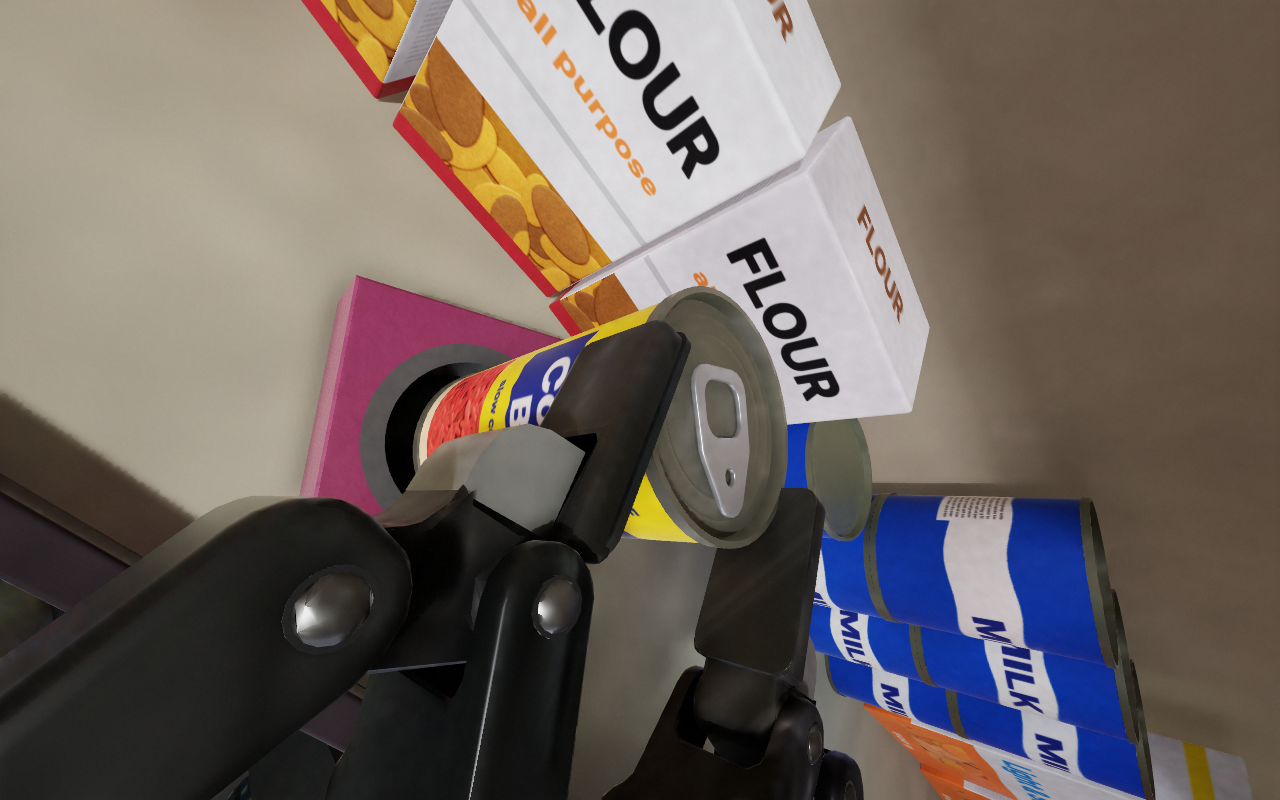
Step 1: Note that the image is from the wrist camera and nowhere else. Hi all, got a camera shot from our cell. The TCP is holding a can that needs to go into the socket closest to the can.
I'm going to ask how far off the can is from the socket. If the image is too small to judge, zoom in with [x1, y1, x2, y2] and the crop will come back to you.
[160, 110, 790, 740]
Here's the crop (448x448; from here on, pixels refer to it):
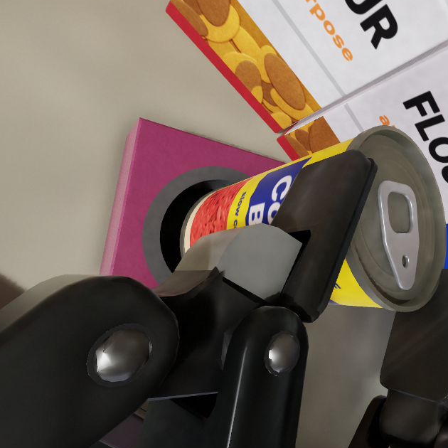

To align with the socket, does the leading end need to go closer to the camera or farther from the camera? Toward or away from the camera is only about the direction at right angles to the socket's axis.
Closer

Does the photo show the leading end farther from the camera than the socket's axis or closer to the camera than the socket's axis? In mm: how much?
5.1 mm farther

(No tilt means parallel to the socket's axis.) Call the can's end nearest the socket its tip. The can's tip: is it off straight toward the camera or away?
Toward, by 5°.

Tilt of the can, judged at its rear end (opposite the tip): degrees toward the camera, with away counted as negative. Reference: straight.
-5°

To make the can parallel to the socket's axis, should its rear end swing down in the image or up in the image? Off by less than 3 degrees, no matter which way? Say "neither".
neither

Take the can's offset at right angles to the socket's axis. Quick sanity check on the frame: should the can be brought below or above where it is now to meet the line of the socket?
Above
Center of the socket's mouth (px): (223, 235)
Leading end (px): (237, 241)
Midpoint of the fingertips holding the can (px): (397, 219)
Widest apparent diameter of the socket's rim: 115 px
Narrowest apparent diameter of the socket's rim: 113 px
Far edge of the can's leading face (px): (282, 235)
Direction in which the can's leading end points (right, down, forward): [-0.74, 0.15, 0.66]
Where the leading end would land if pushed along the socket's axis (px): (234, 241)
